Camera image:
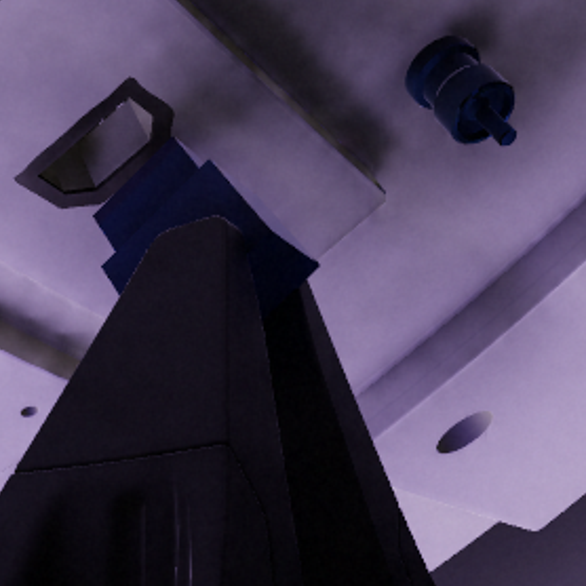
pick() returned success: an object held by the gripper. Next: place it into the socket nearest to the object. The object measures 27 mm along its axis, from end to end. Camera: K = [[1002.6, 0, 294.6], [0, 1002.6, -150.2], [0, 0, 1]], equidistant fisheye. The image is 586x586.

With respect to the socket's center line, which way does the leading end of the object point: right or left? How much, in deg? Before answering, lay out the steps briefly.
Leading end at (149, 188)
10 mm back along its center line: (179, 229)
If it were straight, that would be at (173, 235)
The difference has a component of 8.0 px right
At about 7.3 px/mm, that's 8.0 / 7.3 = 1.1 mm
Its rear end leans asin(1.1 / 10) = 6° that way, so its leading end points left
Final answer: 6° left
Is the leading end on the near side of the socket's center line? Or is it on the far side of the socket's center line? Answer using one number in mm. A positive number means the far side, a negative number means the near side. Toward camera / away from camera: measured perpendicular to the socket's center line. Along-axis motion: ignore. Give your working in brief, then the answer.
Leading end at (149, 188), socket at (104, 151)
Gap along the axis ≈ 8.5 mm
Pushed straight in, it lands at (130, 152)
Its miss has a component of 11.4 px to the far side
Scale that way ≈ 4.87 px/mm
Offset = 11.4 / 4.87 = 2.3 mm
Final answer: 2.3
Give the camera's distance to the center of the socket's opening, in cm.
15.0 cm
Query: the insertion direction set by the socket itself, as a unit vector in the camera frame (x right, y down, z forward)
[-0.43, -0.39, 0.81]
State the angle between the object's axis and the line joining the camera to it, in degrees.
44
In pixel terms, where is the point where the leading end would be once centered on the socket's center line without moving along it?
(121, 188)
